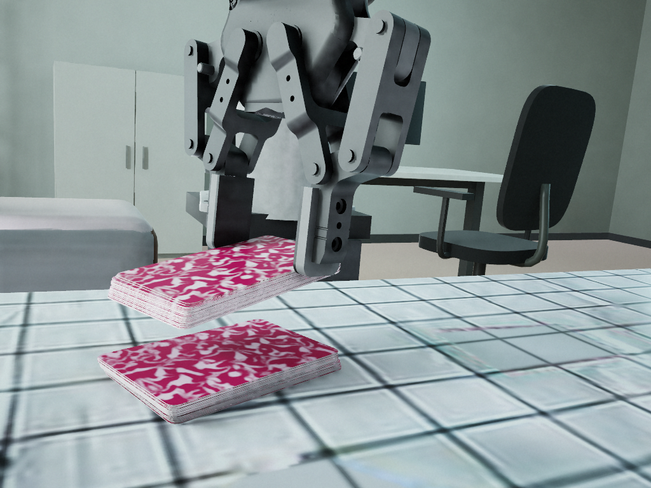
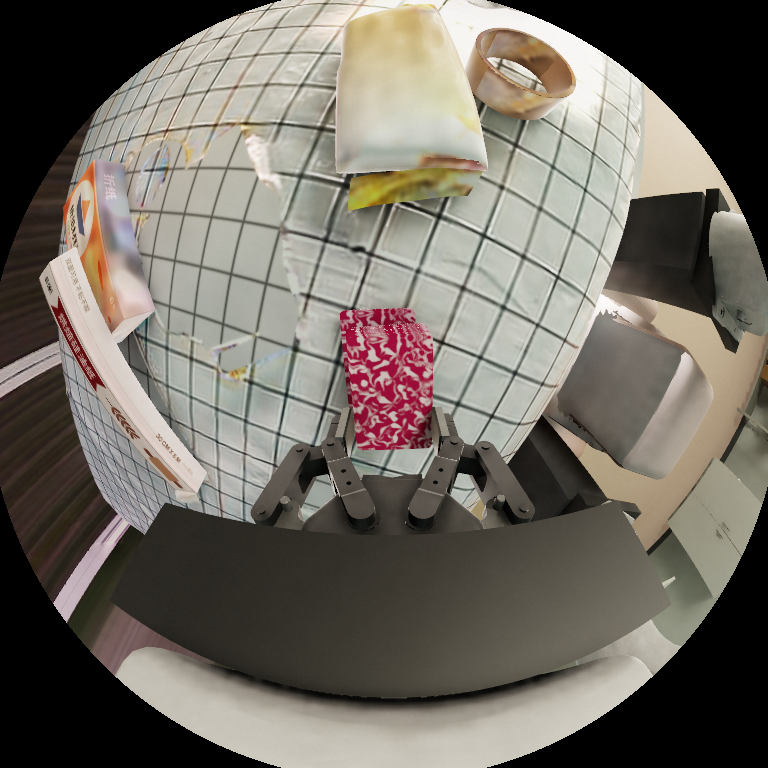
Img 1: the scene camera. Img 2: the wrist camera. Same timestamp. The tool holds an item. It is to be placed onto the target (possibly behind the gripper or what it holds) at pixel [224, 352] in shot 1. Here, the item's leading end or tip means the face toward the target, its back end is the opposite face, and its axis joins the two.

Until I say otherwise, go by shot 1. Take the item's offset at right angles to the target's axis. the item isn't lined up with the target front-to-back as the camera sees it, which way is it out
back, away from the camera
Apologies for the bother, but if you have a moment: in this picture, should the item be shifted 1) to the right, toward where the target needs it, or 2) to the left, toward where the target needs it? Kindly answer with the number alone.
2
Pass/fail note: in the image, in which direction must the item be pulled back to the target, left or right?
Left
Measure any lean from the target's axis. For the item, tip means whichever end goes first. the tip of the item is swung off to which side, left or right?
right
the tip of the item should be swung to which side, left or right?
left
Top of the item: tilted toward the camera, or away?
Toward
